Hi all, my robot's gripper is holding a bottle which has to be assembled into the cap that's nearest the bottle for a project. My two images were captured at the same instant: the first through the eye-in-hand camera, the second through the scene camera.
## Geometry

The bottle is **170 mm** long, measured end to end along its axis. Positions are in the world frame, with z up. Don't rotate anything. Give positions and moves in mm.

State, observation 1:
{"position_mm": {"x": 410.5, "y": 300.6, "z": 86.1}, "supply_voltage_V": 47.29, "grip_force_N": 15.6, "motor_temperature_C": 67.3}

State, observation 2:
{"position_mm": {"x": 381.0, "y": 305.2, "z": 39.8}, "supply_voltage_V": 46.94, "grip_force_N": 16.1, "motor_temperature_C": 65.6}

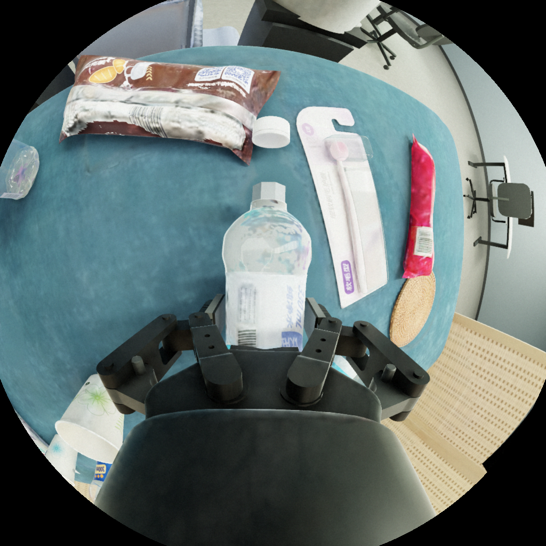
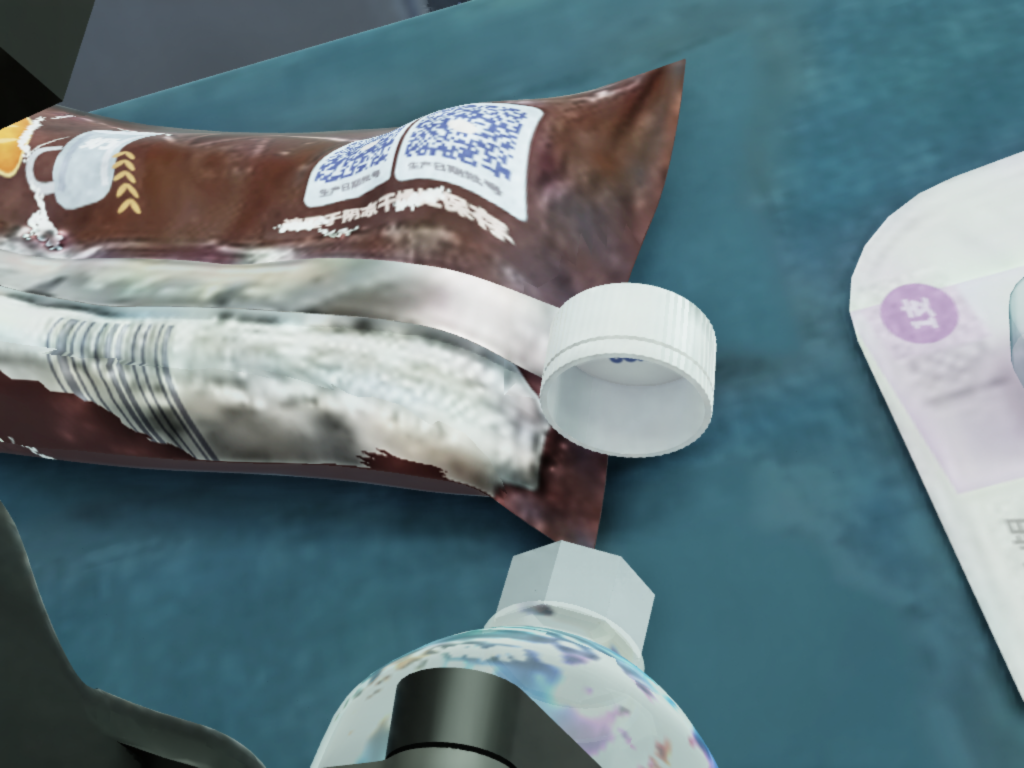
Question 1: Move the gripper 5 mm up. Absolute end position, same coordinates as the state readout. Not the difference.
{"x": 381.0, "y": 305.2, "z": 44.8}
